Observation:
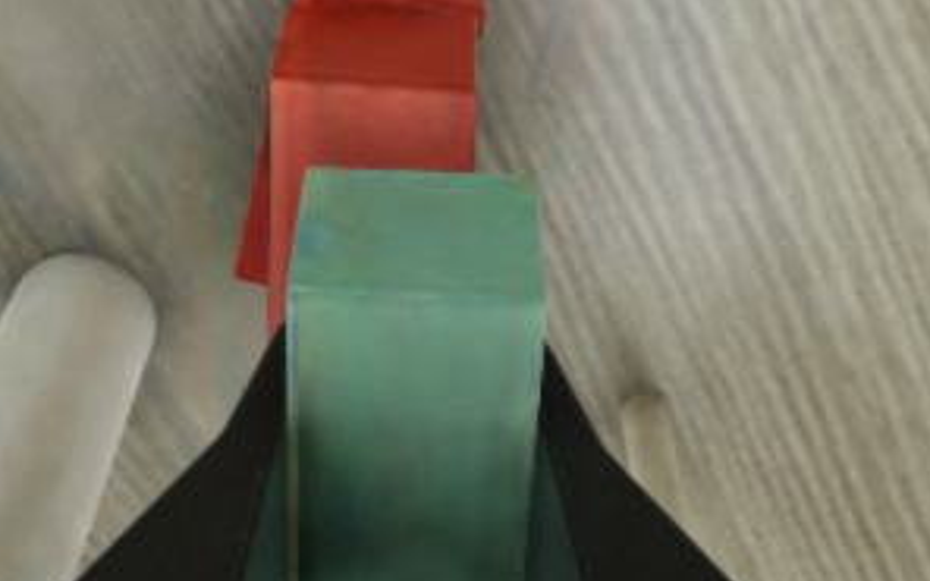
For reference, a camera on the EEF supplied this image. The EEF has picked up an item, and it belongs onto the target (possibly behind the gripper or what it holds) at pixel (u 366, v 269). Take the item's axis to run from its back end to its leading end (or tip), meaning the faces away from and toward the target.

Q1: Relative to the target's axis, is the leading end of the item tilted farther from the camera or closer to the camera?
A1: closer
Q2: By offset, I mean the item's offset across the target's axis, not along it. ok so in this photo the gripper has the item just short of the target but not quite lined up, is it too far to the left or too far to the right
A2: too far to the right
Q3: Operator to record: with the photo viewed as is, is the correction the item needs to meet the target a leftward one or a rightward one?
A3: Leftward
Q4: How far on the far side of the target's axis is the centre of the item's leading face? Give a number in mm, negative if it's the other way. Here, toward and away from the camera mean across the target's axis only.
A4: 4.0
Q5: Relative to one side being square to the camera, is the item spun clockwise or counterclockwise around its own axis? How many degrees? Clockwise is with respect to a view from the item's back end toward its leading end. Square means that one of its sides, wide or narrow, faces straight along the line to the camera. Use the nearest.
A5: 0.0°
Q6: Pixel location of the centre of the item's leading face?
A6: [413, 357]
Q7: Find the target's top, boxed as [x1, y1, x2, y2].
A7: [264, 77, 480, 442]
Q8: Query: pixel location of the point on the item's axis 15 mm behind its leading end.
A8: [410, 428]
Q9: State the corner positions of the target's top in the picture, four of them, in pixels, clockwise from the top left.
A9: [264, 77], [480, 87], [459, 442], [265, 430]
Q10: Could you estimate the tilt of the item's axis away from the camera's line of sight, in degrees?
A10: 37.1
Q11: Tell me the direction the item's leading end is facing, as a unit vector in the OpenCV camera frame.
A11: [0.09, -0.47, 0.88]
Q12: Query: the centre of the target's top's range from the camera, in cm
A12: 22.5 cm
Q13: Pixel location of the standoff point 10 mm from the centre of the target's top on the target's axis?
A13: [362, 305]
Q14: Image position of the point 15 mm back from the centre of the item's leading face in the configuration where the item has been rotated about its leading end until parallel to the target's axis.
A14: [409, 422]
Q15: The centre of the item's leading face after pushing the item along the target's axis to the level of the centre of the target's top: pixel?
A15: [416, 297]
